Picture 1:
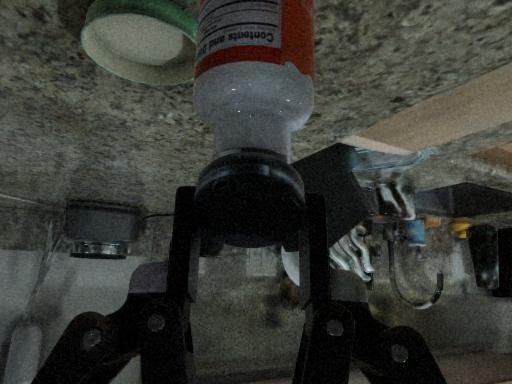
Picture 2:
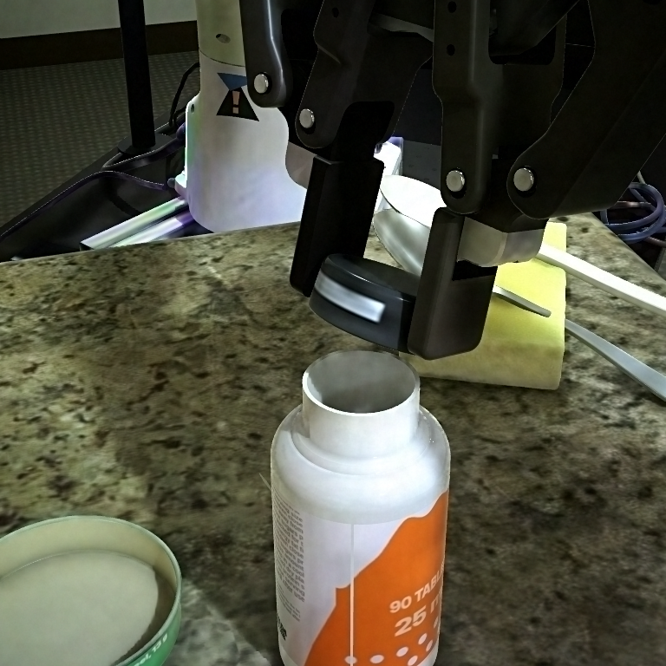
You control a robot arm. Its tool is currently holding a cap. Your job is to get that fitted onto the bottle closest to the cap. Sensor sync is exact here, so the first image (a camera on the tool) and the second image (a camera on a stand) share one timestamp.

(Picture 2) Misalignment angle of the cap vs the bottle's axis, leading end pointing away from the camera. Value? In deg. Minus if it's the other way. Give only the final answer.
-20

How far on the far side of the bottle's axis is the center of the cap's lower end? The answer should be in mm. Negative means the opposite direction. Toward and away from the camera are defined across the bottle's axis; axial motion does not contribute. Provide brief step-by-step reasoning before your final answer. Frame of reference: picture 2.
Picture 2: leading end at (379, 328), bottle at (361, 380)
Picture 1: leading end at (250, 189), bottle at (251, 160)
Let g be the gap along the axis, d the offset away from picture 2's camera, and s the offset to the right in picture 2
s ≈ 4.7 mm
In picture 2 it looks 13.8 mm out along the axis: 0.82 g + 0.58 d - 0.01 s = 13.8
In picture 1 it looks 11.0 mm out along the axis: 0.95 g - 0.22 d - 0.22 s = 11.0
Solving: g = 13.7 mm, d = 4.5 mm
=> 4.5
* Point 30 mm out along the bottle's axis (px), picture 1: (248, 234)
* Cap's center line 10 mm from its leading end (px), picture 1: (249, 211)
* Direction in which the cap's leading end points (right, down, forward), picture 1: [0.02, -0.77, 0.64]
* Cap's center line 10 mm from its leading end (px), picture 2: (392, 293)
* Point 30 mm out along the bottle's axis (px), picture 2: (362, 284)
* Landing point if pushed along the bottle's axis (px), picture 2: (378, 371)
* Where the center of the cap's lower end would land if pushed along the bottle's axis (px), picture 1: (251, 155)
